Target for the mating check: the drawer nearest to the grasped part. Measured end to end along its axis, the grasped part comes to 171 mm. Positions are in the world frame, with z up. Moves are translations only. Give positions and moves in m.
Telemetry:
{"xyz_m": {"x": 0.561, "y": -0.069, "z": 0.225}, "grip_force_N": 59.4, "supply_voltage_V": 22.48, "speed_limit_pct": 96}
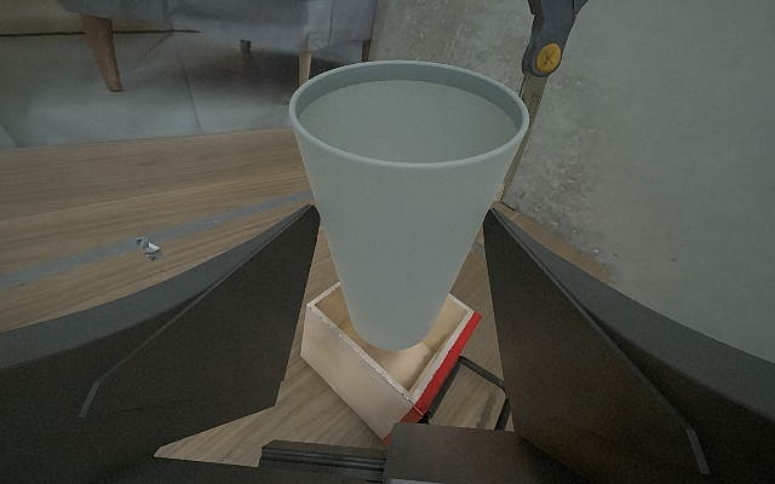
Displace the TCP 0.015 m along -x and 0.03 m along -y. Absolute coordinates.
{"x": 0.546, "y": -0.099, "z": 0.225}
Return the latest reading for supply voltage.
22.48 V
